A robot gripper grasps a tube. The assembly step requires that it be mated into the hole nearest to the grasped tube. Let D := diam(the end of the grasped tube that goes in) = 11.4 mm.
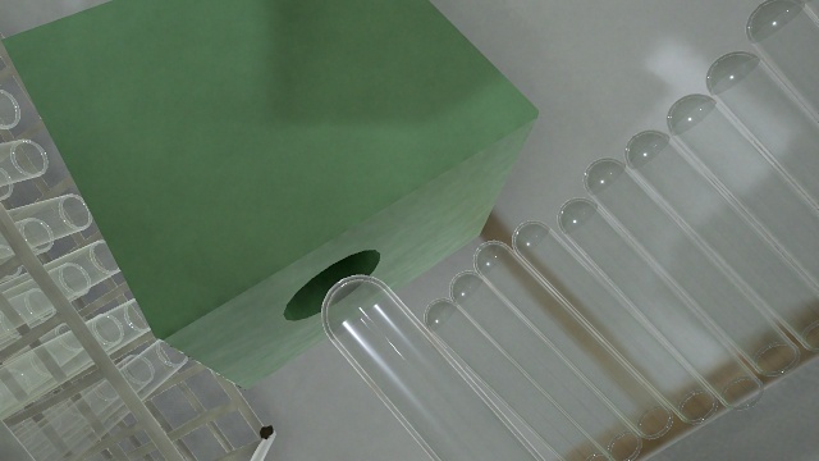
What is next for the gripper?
Swing the tube's back end 7° left and 7° closer to the camera, pivoting on its leading end. Shift the tube 2.5 mm farther from the camera. Then push it straight in.
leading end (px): (335, 285)
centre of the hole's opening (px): (334, 286)
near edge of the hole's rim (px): (323, 270)
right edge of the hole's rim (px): (380, 254)
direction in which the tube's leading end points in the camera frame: [-0.68, -0.72, 0.18]
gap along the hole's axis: 0.8 mm
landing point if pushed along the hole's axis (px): (332, 281)
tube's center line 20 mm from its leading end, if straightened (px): (414, 399)
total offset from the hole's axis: 2.5 mm
